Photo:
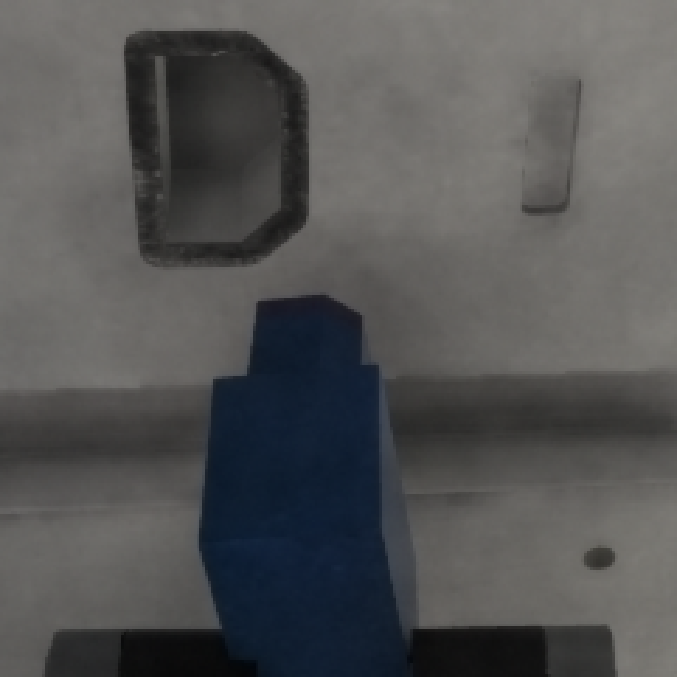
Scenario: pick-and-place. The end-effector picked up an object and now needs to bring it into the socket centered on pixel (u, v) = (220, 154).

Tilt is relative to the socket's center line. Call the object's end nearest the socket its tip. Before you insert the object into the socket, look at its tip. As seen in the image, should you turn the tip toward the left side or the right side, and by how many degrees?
The left side, 5 degrees
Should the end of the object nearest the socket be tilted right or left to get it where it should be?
left
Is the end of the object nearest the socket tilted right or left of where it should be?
right
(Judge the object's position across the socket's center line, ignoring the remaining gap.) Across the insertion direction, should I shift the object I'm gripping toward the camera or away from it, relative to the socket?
I should shift it toward the camera.
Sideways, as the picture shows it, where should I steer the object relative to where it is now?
Further left
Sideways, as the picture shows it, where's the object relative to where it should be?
Too far right
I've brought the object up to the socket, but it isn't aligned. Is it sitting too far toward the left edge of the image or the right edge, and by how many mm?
The right edge, 8.2 mm
